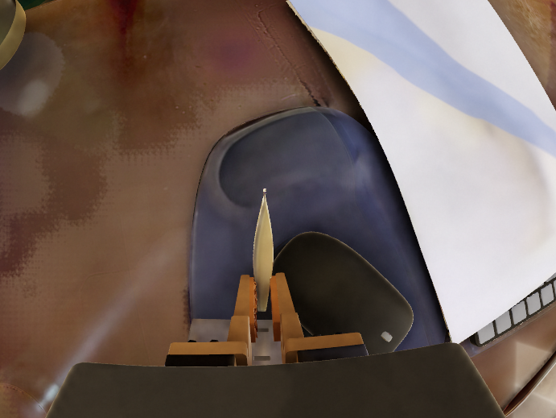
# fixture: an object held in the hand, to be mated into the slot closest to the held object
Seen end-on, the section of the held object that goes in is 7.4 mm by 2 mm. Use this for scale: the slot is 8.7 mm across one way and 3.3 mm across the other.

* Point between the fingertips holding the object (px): (263, 285)
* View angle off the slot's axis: 49.7°
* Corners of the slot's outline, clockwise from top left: (253, 328), (268, 328), (269, 332), (253, 332)
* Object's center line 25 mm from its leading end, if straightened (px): (262, 269)
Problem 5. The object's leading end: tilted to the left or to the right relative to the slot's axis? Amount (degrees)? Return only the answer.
0.1° left
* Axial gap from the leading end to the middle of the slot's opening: 14 mm
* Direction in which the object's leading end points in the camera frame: [0.00, 0.89, 0.45]
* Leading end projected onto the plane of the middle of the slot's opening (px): (261, 330)
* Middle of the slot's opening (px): (261, 330)
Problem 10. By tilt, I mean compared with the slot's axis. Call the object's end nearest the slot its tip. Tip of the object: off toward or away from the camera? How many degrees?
Away, 5.6°
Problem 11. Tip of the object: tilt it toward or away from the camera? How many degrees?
Toward, 5.6°
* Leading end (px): (261, 310)
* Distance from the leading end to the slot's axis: 0 mm
